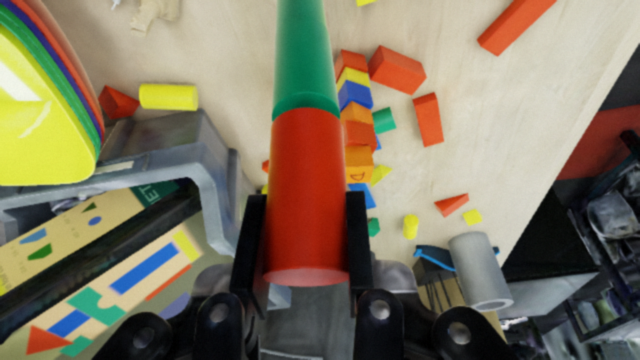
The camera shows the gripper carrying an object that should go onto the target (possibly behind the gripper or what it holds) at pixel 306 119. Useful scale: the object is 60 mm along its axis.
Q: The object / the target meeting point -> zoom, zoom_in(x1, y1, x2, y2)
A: zoom_in(160, 0, 480, 320)
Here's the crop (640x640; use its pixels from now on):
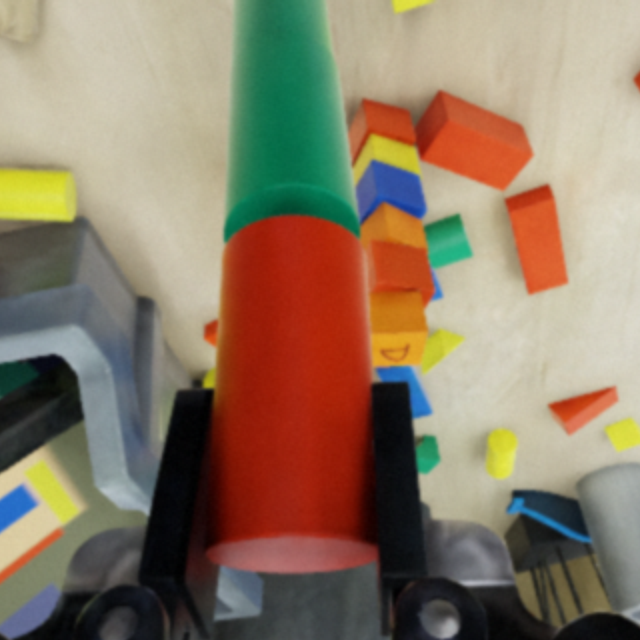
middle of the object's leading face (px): [294, 260]
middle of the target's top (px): [292, 239]
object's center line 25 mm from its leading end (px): [294, 369]
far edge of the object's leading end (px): [297, 299]
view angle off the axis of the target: 44°
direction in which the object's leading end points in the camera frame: [-0.02, -0.88, 0.47]
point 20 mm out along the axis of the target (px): [296, 310]
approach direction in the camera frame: [-0.06, -0.81, 0.59]
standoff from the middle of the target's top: 8.0 mm
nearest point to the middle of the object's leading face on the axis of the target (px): [294, 266]
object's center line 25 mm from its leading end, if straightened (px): [299, 358]
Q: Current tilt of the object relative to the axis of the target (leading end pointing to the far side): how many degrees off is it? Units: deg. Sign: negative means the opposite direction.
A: -8
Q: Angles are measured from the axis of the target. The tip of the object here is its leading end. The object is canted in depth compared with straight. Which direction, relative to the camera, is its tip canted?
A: Toward the camera
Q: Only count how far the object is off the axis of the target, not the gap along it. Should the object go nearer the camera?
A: No
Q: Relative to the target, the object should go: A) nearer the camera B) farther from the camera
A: B
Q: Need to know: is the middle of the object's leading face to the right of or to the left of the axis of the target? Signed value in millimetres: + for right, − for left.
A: +0.2
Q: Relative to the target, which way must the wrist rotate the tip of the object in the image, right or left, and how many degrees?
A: Left, 3 degrees
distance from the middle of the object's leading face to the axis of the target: 1.8 mm
